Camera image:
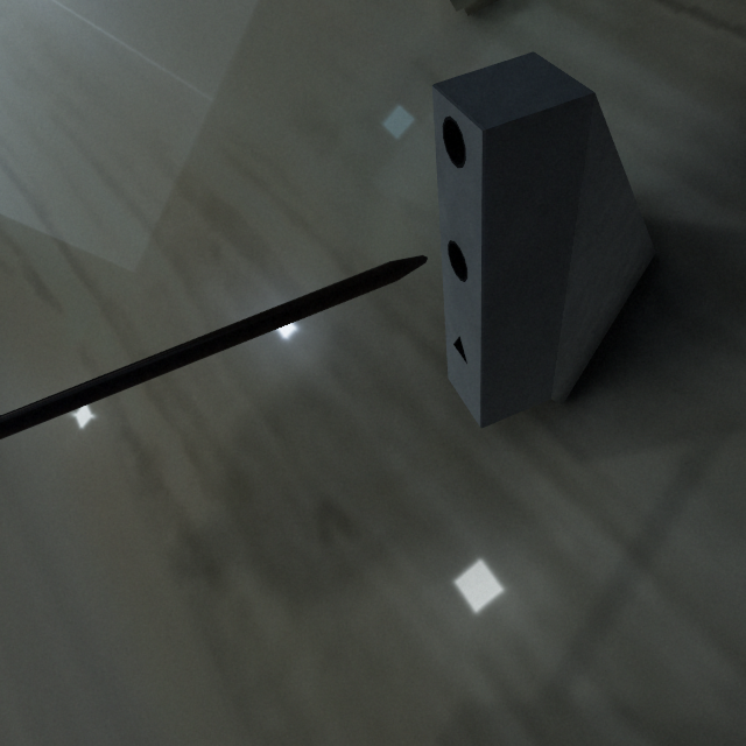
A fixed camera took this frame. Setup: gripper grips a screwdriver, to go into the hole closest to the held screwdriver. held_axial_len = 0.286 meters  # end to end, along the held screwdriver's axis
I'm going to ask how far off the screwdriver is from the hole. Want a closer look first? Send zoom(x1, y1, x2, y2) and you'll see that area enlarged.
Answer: zoom(290, 140, 480, 330)
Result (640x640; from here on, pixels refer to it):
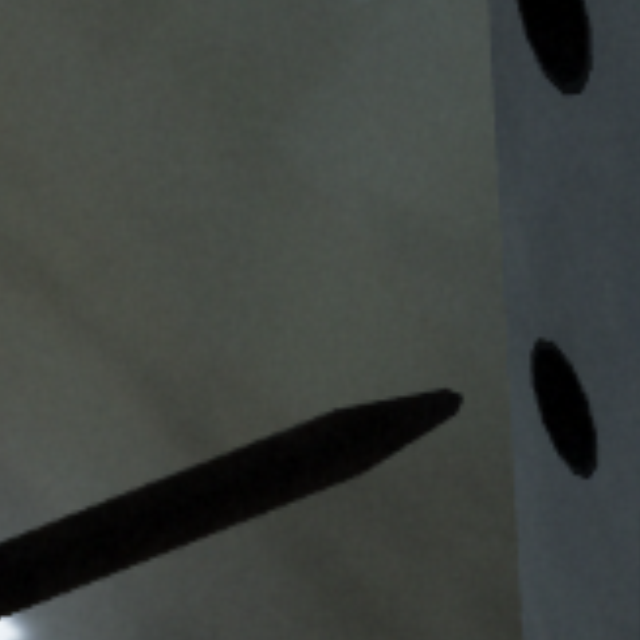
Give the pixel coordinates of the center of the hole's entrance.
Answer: [563, 409]
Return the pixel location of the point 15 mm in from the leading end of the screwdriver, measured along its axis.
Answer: [271, 472]
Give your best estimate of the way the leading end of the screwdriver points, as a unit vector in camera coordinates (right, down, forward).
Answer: [0.92, -0.38, 0.10]
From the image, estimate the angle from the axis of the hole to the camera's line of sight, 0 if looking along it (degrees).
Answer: 70
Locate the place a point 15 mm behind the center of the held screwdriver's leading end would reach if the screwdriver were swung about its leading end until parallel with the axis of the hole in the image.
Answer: [271, 467]
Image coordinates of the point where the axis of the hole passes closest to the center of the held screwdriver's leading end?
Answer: [482, 439]
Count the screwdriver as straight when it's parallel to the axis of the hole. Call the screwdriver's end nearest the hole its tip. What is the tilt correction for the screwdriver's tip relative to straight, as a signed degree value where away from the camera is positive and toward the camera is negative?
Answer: +3°
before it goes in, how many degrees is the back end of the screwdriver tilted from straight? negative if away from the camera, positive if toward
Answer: -3°
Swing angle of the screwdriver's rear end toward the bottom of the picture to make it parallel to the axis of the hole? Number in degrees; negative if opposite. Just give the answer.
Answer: -1
